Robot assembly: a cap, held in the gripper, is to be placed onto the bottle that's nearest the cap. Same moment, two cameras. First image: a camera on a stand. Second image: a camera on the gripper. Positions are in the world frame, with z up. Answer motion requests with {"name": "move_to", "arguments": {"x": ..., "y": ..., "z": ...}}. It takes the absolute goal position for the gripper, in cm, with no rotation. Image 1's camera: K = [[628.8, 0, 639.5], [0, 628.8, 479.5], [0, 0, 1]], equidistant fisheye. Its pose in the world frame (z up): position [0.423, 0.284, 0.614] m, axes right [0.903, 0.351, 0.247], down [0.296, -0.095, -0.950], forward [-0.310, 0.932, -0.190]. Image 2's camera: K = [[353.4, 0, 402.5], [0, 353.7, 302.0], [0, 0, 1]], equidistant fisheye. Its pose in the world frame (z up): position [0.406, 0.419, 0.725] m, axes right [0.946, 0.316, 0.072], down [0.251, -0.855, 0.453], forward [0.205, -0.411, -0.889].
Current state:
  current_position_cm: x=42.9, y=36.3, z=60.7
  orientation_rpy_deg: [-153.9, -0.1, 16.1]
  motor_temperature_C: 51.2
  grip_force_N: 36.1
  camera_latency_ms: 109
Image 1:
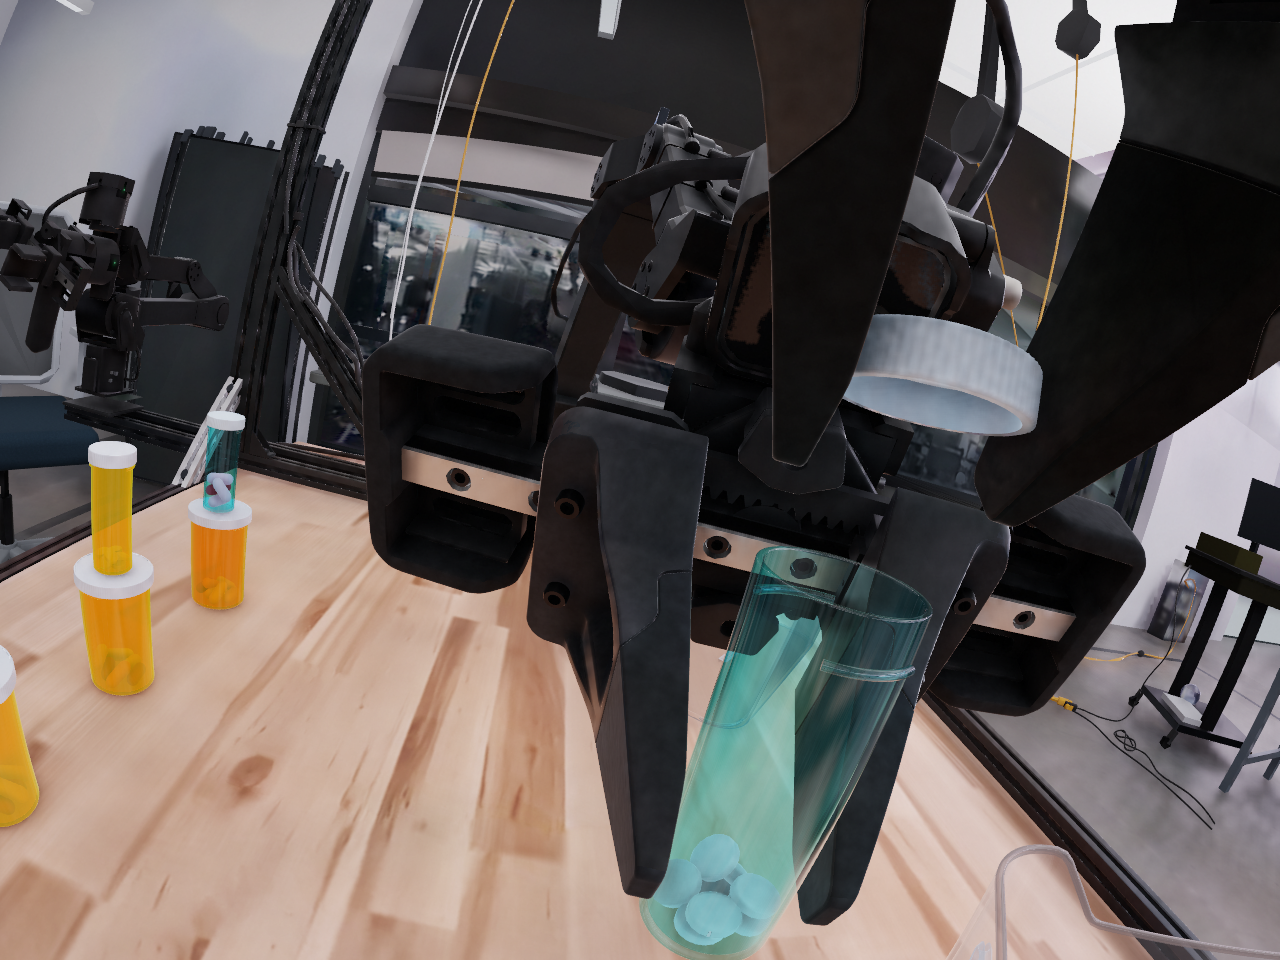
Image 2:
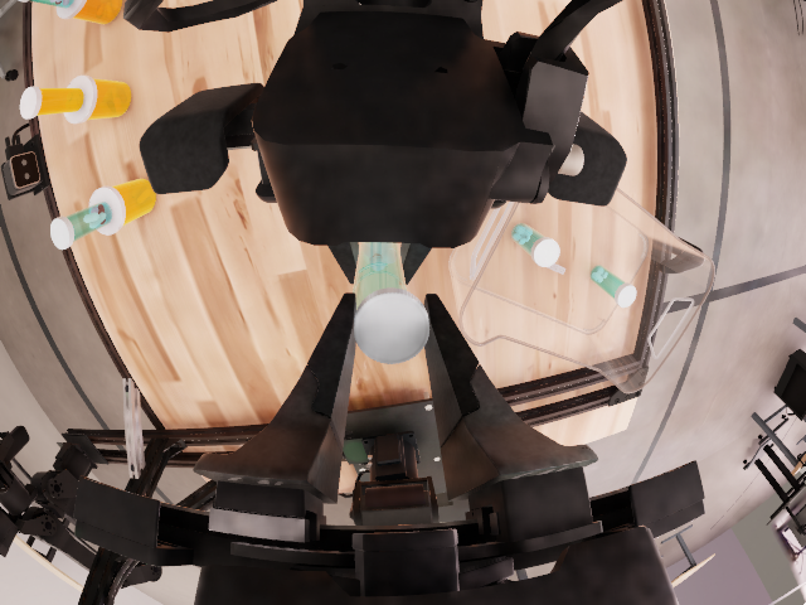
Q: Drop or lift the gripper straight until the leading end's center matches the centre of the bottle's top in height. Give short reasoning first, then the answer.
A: Now at x=42.9, y=36.3, z=60.7
Move by x=0.0, y=0.0, z=-2.2
x: 42.9 + 0.0 = 42.9
y: 36.3 + 0.0 = 36.3
z: 60.7 - 2.2 = 58.5
So: {"name": "move_to", "arguments": {"x": 42.9, "y": 36.3, "z": 58.5}}

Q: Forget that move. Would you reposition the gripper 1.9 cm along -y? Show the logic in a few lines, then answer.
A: Now at x=42.9, y=36.3, z=60.7
Move by x=0.0, y=-1.9, z=0.0
x: 42.9 + 0.0 = 42.9
y: 36.3 - 1.9 = 34.4
z: 60.7 + 0.0 = 60.7
So: {"name": "move_to", "arguments": {"x": 42.9, "y": 34.4, "z": 60.7}}

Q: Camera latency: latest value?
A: 109 ms
